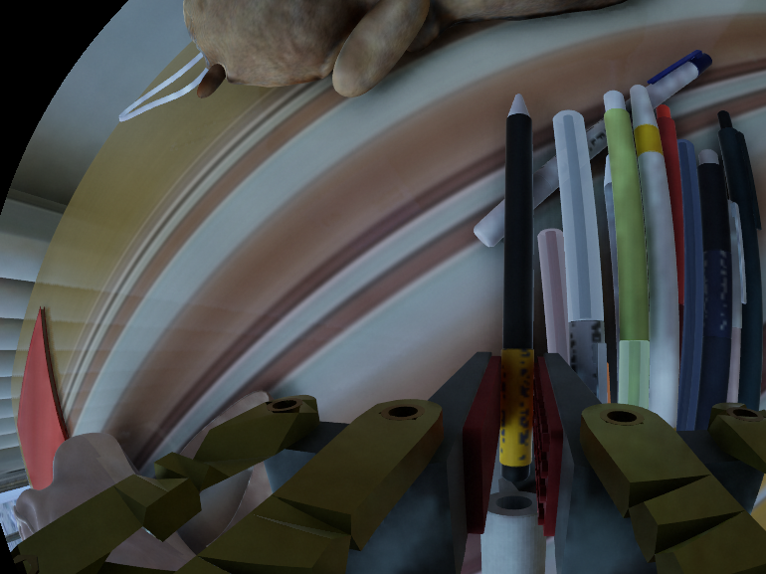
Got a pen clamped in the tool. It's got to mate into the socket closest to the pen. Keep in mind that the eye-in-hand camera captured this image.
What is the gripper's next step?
Shift the pen 9 mm toward the camera. Then push it straight in.

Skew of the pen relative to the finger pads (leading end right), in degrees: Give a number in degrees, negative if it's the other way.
0

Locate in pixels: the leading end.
(515, 478)

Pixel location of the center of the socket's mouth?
(513, 502)

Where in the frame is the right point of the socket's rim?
(532, 502)

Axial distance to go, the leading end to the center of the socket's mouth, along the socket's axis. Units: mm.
5 mm

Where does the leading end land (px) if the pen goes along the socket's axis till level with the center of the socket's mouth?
(515, 491)

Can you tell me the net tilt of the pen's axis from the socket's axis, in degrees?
1 deg
